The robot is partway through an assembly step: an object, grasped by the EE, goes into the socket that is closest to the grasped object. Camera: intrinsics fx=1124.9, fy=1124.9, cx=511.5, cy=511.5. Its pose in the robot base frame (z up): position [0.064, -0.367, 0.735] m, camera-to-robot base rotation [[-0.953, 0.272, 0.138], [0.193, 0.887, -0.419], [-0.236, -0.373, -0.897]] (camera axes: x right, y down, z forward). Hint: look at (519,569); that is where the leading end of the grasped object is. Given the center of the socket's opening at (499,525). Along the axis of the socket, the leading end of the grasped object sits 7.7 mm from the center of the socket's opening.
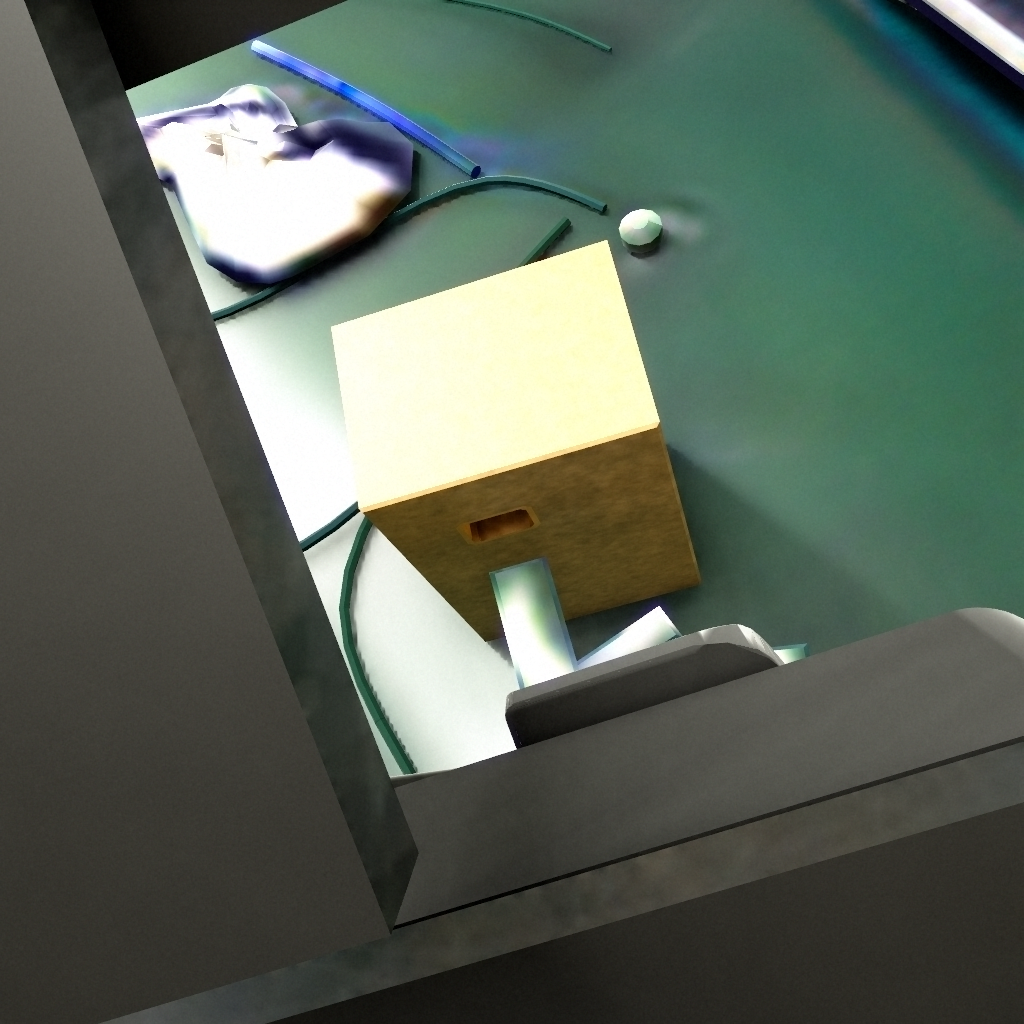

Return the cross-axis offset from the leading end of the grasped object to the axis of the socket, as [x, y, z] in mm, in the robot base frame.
[1.6, 0.0, 0.8]

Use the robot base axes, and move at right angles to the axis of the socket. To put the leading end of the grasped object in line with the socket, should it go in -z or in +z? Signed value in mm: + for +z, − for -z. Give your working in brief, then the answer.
Move right ≈ -1.7 mm, along [-0.99, 0.00, -0.16]
Move away from the camera ≈ -0.5 mm, along [0.16, 0.00, -0.99]
z: -1.7 × -0.16 + -0.5 × -0.99 = 0.8 mm
Answer: 0.8

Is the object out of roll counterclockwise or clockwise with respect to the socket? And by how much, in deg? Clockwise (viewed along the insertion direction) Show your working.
Across its leading end, its midline runs from (490,576) to (548,563)
Matched to the socket, that would run from (491,577) to (547,561)
So it's rolled about 7° clockwise
Answer: clockwise, 7 deg

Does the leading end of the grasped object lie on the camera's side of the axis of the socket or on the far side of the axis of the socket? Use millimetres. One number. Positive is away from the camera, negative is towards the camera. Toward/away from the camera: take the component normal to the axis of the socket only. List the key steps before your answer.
Leading end at (519,569), socket at (499,525)
Gap along the axis ≈ 7.7 mm
Pushed straight in, it lands at (510,525)
Its miss has a component of 1.4 px away from the camera
Scale that way ≈ 2.62 px/mm
Offset = 1.4 / 2.62 = 0.5 mm
Answer: 0.5

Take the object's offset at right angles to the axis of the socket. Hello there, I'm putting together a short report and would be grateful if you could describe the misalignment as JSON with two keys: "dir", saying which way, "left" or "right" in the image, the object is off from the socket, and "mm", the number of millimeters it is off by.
{"dir": "right", "mm": 1.7}

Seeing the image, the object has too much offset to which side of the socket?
The right

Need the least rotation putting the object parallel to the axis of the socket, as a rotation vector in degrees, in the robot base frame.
[-1, 0, 0]

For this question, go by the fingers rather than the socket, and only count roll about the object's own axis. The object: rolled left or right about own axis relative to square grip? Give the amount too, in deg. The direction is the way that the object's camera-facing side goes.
right, 7 deg

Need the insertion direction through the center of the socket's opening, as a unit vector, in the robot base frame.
[0.00, -1.00, 0.00]

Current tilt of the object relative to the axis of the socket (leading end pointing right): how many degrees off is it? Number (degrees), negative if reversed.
0

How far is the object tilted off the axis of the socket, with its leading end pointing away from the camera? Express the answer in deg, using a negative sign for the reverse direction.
1

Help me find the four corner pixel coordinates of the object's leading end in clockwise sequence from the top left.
(487,567), (546,554), (550,571), (493,584)

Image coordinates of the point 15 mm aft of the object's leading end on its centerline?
(539,660)

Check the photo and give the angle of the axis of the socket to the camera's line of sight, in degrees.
66 deg

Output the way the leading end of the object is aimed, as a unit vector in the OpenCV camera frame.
[-0.19, -0.88, 0.44]

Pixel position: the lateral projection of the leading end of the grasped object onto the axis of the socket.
(508,570)

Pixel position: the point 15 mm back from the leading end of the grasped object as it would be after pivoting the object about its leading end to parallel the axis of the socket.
(539,661)
